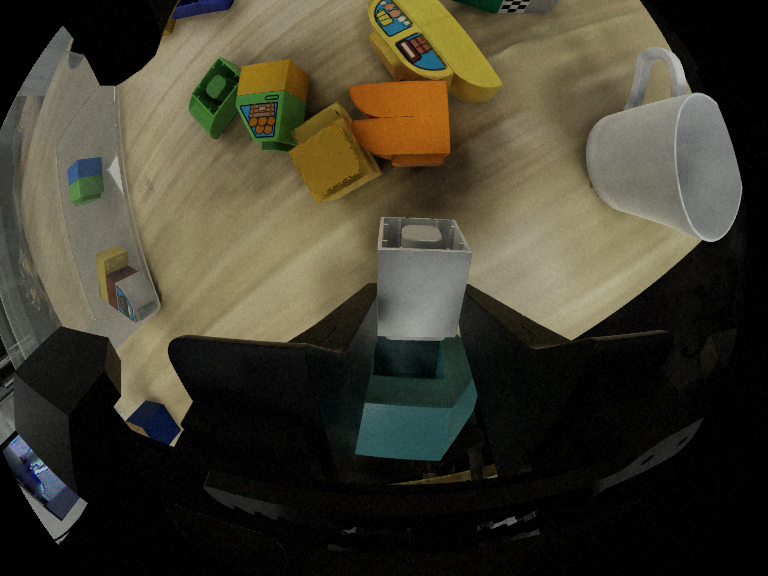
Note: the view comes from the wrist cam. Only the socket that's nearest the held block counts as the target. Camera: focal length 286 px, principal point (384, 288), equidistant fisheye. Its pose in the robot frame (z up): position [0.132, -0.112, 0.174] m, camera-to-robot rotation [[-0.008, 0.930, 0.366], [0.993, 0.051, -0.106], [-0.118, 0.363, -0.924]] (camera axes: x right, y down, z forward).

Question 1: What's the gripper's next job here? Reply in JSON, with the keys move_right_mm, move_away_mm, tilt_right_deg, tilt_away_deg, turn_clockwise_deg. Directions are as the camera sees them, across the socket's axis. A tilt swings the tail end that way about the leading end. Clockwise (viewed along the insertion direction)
{"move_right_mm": -3.2, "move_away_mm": -3.8, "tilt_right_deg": -1, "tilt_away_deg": 12, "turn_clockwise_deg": 5}
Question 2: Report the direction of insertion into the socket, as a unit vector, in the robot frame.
[1.00, 0.00, 0.00]
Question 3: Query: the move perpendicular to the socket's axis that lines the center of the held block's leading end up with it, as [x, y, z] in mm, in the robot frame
[0.0, -3.2, 3.8]
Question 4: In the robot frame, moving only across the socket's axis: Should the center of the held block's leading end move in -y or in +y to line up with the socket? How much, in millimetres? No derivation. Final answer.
-y, 3.2 mm
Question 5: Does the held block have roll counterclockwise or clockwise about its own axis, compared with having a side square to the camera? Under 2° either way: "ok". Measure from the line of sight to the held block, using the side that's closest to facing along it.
counterclockwise
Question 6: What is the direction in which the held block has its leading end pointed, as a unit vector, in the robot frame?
[0.98, -0.03, -0.21]
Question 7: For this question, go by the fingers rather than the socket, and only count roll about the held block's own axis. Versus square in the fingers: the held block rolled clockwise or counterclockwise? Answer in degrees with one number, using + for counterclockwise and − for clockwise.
-1
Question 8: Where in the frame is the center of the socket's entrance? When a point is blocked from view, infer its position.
(405, 353)
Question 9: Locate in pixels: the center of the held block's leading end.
(414, 320)
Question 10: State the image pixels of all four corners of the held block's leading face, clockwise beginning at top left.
(385, 302), (439, 303), (446, 341), (384, 340)
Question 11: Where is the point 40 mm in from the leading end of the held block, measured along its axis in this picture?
(421, 239)
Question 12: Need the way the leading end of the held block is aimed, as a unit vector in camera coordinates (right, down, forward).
[-0.01, 0.83, 0.56]
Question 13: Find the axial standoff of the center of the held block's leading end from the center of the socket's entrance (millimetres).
15.9 mm
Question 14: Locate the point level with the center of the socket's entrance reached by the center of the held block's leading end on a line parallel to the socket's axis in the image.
(412, 349)
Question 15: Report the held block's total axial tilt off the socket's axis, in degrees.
12°
